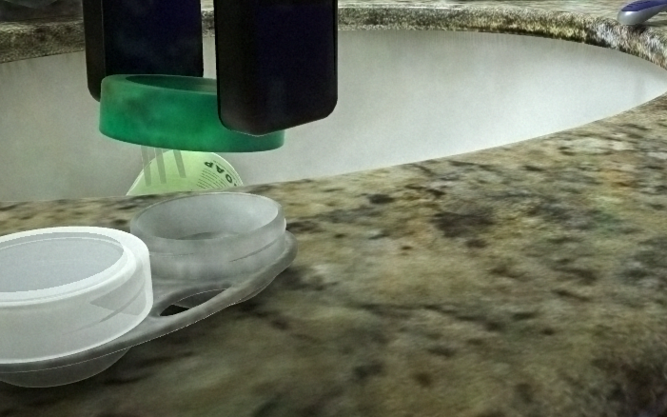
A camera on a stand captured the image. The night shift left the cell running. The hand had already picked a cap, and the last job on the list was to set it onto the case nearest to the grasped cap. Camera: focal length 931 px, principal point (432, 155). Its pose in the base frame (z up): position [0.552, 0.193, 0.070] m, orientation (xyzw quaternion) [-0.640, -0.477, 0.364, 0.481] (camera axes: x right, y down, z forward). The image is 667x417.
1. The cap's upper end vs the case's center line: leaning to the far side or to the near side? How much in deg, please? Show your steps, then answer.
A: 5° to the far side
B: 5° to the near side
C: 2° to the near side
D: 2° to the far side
If it were straight, the cap would be seen about 76° from end-on
It's seen about 81° from end-on
Its upper end leans 81 - 76 = 5° to the far side, so its lower end points to the near side
Final answer: A
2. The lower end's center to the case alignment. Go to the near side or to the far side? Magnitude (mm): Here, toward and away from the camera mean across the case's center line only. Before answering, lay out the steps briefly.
Lower end at (193, 136), case at (208, 214)
Gap along the axis ≈ 15.0 mm
Pushed straight on, it lands at (200, 219)
Its miss has a component of 3.7 px to the near side
Scale that way ≈ 1.84 px/mm
Offset = 3.7 / 1.84 = 2.0 mm
Final answer: far side, 2.0 mm
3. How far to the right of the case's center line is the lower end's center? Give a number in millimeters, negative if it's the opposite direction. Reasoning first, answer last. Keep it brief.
Lower end at (193, 136), case at (208, 214)
Gap along the axis ≈ 15.0 mm
Pushed straight on, it lands at (200, 219)
Its miss has a component of 8.1 px left
Scale that way ≈ 5.82 px/mm
Offset = 8.1 / 5.82 = 1.4 mm
Final answer: -1.4
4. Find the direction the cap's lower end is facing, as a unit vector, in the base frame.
[0.09, -0.15, -0.98]
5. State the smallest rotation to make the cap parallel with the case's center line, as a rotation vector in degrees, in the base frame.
[9, 5, 0]
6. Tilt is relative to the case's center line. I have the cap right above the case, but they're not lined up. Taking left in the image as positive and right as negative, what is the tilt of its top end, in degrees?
-9°
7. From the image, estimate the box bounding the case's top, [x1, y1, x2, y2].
[129, 191, 283, 241]
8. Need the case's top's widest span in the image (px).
154 px
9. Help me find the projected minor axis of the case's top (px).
49 px
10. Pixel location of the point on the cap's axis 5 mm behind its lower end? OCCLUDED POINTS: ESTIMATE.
(196, 108)
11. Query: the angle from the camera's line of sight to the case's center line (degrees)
71°
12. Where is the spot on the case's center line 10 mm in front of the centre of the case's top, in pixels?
(204, 160)
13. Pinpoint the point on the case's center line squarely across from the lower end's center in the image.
(201, 133)
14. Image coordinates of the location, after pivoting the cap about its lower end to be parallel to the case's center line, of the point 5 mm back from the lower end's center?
(191, 108)
